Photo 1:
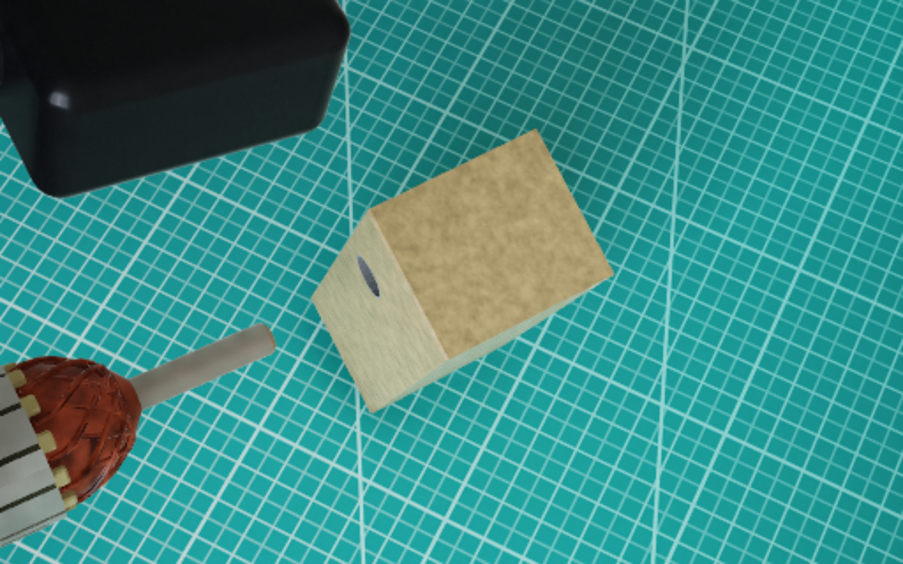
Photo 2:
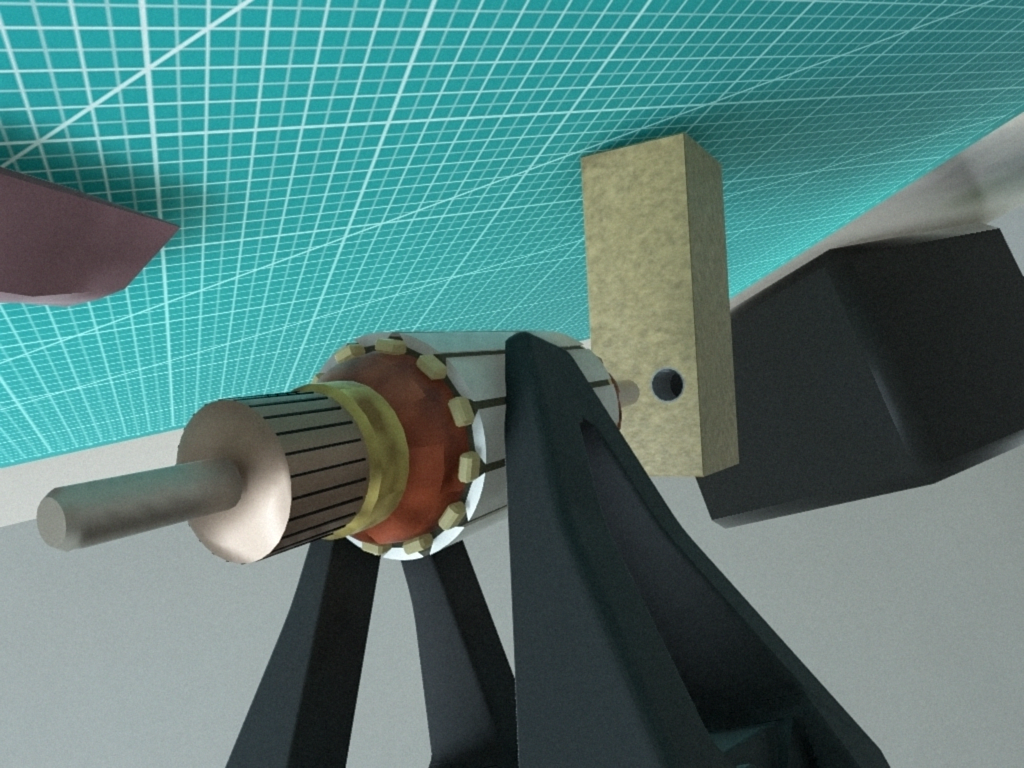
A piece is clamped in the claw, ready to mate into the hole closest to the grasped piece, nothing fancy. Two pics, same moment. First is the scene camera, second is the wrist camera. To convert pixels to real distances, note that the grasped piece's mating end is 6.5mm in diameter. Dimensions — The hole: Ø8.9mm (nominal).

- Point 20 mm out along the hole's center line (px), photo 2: [640, 385]
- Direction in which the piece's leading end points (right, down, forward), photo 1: [0.87, -0.38, 0.31]
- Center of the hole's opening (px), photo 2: [667, 384]
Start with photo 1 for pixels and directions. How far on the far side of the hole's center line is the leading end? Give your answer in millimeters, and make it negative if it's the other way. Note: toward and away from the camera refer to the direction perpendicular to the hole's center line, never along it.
-1.8
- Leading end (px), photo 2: [628, 392]
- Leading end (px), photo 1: [270, 336]
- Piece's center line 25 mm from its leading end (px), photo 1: [151, 387]
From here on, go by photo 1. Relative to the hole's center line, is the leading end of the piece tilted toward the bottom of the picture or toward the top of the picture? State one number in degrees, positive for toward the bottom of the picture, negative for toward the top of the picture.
3
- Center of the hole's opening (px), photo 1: [368, 276]
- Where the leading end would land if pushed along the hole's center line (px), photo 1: [374, 284]
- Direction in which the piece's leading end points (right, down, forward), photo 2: [0.48, -0.07, 0.88]
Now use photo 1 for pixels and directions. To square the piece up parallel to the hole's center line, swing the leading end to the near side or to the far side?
Near side
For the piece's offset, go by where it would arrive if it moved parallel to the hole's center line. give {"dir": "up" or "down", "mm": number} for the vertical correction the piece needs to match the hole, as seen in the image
{"dir": "up", "mm": 1.9}
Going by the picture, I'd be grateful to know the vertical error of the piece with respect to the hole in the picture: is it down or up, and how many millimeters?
Down, 1.9 mm
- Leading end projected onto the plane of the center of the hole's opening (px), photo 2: [660, 390]
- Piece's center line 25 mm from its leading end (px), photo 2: [589, 400]
